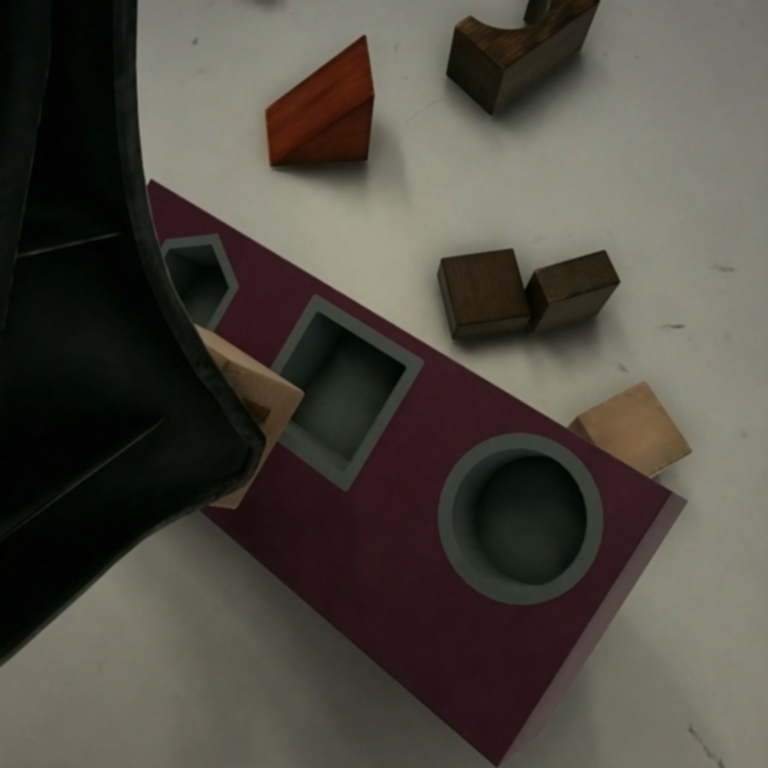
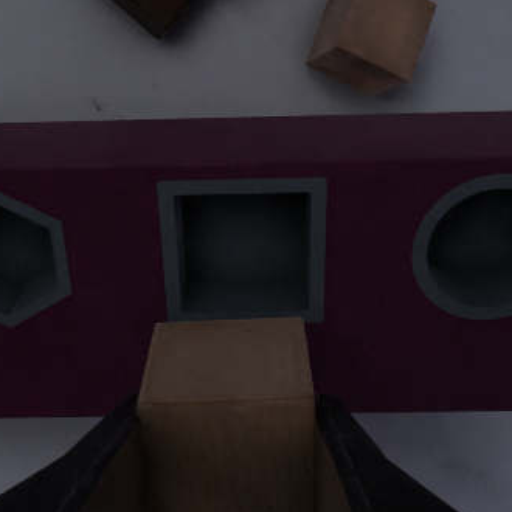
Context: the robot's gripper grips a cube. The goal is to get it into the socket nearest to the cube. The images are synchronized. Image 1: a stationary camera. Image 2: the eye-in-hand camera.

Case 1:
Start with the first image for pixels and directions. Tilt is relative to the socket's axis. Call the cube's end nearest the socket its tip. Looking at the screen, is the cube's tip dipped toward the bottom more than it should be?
Yes

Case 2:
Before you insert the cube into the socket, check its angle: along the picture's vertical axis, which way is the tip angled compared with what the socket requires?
Down

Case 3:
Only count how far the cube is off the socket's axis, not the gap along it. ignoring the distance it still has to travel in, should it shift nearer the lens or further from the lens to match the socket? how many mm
nearer the lens, 6.6 mm

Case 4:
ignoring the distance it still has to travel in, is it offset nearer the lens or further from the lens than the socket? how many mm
further from the lens, 6.6 mm

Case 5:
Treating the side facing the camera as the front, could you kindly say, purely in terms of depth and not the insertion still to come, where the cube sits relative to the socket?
Behind it

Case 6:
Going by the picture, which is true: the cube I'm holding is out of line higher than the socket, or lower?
lower
